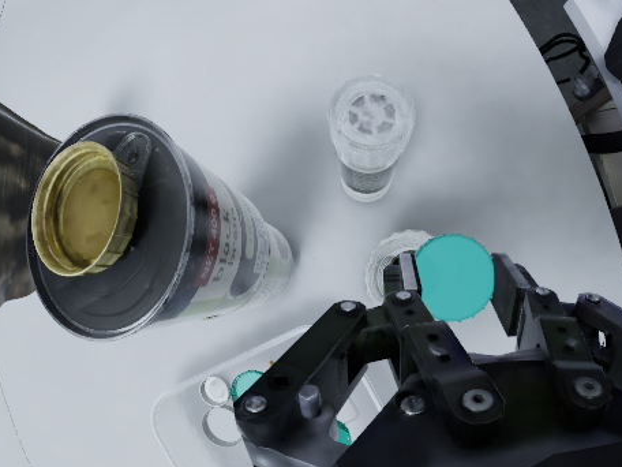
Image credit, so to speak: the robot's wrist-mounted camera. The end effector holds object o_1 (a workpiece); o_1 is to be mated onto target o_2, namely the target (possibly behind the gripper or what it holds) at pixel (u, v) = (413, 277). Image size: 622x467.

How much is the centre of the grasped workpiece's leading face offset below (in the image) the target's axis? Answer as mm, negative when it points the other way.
0.6

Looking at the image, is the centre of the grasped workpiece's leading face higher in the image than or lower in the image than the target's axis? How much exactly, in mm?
0.6 mm lower

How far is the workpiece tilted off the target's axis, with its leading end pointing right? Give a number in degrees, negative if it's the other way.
3.7

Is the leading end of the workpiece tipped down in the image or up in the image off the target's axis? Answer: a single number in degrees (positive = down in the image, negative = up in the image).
-1.2

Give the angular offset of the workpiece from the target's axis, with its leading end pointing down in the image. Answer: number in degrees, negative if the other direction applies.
-1.2
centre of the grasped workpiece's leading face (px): (450, 277)
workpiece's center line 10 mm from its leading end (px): (454, 278)
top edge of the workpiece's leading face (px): (449, 234)
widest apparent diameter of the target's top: 96 px
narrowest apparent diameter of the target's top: 94 px
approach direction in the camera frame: [-0.05, 0.11, 0.99]
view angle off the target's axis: 8.2°
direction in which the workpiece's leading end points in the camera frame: [0.02, 0.09, 1.00]

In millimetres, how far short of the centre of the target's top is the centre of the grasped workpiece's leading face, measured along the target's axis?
Hard to tell from nearly end-on: probably 0 to 19 mm. A look from the side would help.
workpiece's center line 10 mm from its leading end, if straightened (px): (455, 277)
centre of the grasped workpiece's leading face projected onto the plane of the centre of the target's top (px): (445, 278)
